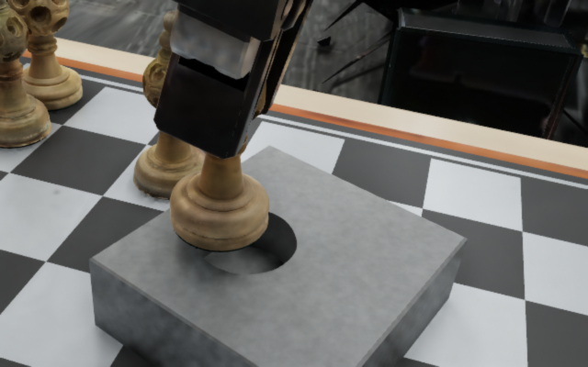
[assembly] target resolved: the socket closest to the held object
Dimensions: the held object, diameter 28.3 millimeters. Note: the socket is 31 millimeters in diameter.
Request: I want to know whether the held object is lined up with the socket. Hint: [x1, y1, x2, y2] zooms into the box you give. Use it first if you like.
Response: [90, 97, 360, 367]
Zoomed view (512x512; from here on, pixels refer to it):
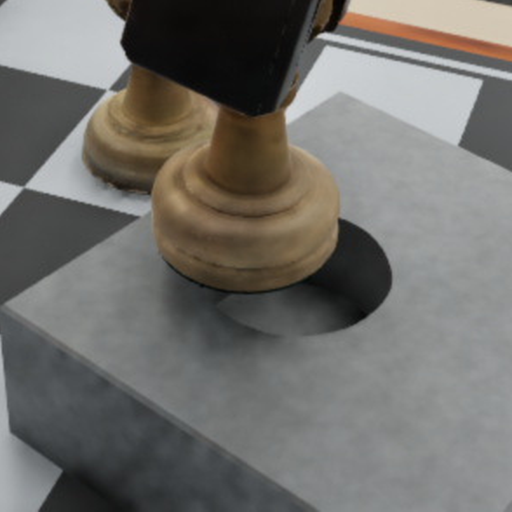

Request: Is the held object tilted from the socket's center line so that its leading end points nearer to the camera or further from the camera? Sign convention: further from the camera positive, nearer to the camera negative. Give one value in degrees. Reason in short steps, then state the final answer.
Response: If it were straight, the held object would be seen about 51° from end-on
It's seen about 52° from end-on
Its top leans 52 - 51 = 1° further from the camera, so its leading end points nearer to the camera
So: -1

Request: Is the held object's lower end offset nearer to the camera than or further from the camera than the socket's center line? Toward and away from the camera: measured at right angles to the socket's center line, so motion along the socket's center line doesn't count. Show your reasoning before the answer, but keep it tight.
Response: Leading end at (244, 235), socket at (294, 267)
Gap along the axis ≈ 8.1 mm
Pushed straight in, it lands at (242, 275)
Its miss has a component of 11.0 px nearer to the camera
Scale that way ≈ 4.12 px/mm
Offset = 11.0 / 4.12 = 2.7 mm
So: Nearer
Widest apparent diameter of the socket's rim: 196 px
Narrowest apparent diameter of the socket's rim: 128 px
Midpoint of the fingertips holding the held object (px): (231, 36)
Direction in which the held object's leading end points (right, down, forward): [-0.11, 0.82, 0.56]
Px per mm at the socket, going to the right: 6.3
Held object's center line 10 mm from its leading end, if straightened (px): (246, 182)
